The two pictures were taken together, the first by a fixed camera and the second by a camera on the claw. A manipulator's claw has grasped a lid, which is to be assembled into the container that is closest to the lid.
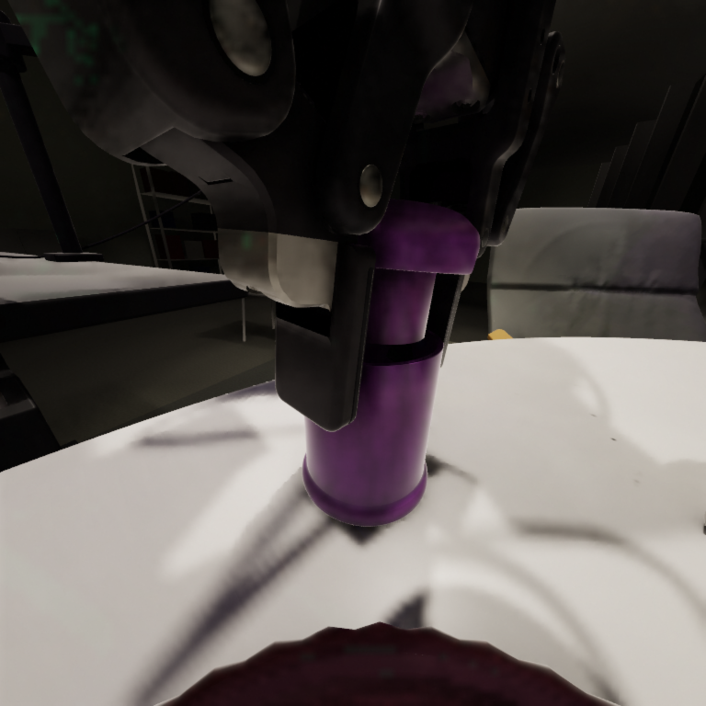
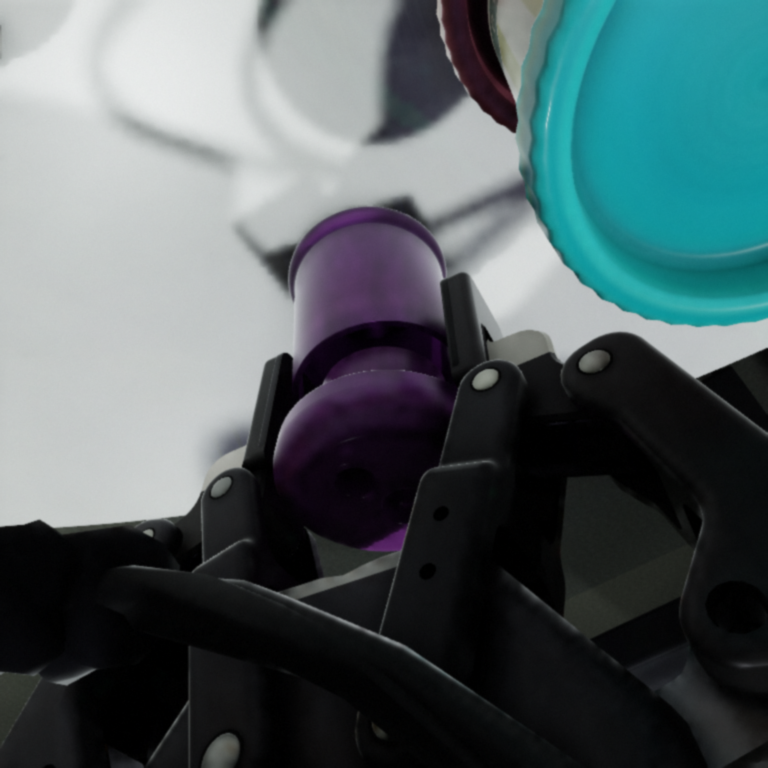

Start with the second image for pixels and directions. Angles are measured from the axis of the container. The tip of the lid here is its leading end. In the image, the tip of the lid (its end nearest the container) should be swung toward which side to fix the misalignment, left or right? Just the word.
left
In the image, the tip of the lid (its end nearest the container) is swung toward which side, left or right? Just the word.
right
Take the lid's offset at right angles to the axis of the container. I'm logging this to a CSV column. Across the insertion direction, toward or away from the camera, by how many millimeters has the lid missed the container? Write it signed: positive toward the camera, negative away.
2.3
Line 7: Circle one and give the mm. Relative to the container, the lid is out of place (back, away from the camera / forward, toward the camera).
Forward, toward the camera, 2.3 mm
